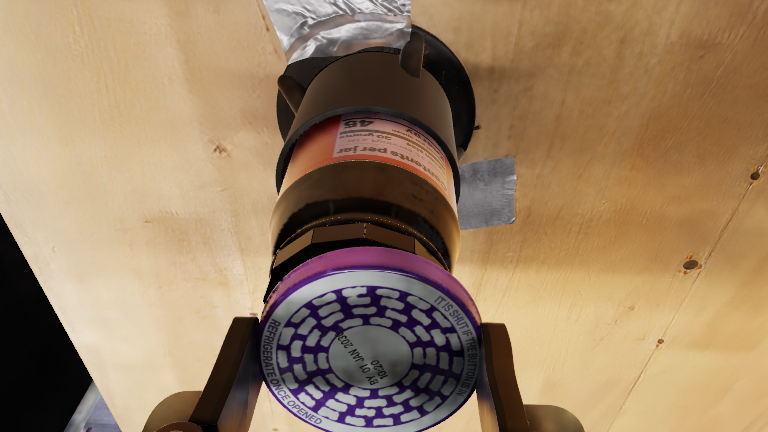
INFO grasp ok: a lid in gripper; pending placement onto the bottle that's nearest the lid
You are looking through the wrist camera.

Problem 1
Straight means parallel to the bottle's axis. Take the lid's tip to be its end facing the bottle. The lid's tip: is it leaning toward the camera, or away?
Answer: away

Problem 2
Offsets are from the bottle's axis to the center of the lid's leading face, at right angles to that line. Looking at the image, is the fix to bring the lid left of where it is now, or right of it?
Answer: The fix is to bring it left.

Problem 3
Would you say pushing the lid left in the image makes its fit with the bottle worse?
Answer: No
